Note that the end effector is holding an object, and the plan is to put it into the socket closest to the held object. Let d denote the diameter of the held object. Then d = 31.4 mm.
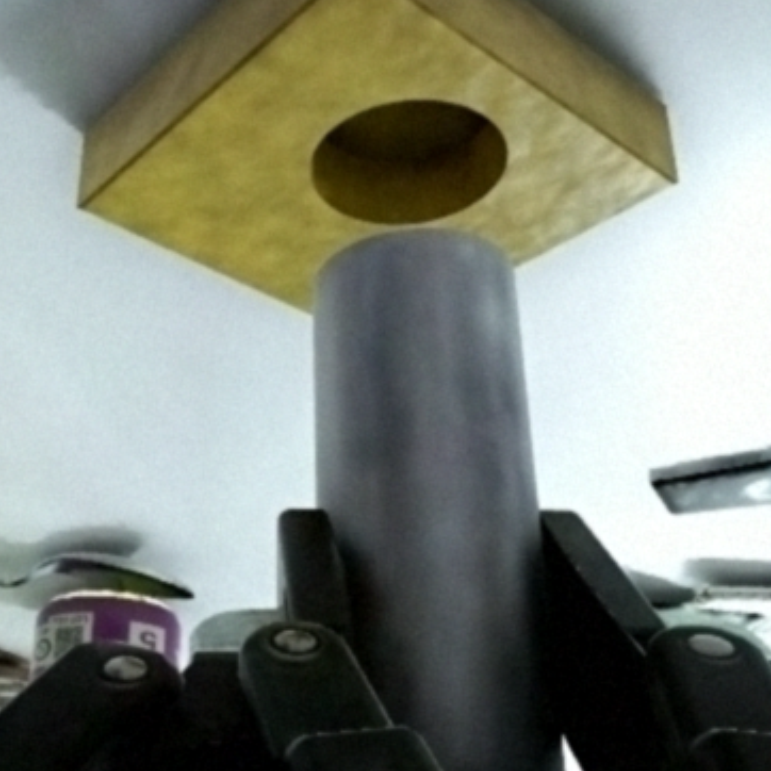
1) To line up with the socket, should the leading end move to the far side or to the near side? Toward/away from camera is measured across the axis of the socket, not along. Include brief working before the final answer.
Leading end at (411, 286), socket at (407, 167)
Gap along the axis ≈ 28.4 mm
Pushed straight in, it lands at (405, 143)
Its miss has a component of 23.2 px to the near side
Scale that way ≈ 3.76 px/mm
Offset = 23.2 / 3.76 = 6.2 mm
Final answer: Far side

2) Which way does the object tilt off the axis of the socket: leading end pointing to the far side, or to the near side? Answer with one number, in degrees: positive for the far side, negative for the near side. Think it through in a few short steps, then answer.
Leading end at (411, 286)
50 mm back along its center line: (429, 588)
If it were straight, that would be at (424, 587)
The difference has a component of 0.8 px to the far side
At about 2.18 px/mm, that's 0.8 / 2.18 = 0.4 mm
Its rear end leans asin(0.4 / 50) = 0° that way
Final answer: 0
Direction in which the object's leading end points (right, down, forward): [0.04, -0.91, 0.41]
